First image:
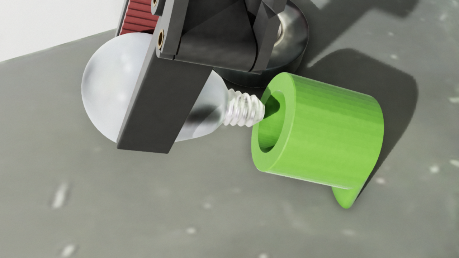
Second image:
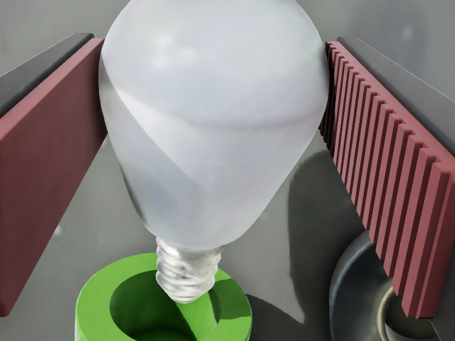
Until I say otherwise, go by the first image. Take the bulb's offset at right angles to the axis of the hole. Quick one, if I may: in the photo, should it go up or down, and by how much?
Down, 3.1 mm

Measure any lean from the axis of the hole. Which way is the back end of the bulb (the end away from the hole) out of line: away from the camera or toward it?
Away from the camera

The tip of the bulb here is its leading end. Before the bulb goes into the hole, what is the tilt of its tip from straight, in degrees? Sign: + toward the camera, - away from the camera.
+3°

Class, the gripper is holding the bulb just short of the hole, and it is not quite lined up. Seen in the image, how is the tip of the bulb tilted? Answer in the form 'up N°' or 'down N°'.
up 4°

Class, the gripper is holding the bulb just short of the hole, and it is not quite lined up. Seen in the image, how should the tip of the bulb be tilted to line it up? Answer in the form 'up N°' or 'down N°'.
down 4°

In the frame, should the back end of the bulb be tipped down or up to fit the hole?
up

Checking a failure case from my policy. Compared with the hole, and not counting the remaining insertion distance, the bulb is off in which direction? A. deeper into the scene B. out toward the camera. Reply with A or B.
A

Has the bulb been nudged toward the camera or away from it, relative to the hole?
Away from it

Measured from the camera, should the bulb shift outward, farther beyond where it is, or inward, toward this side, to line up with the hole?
Inward
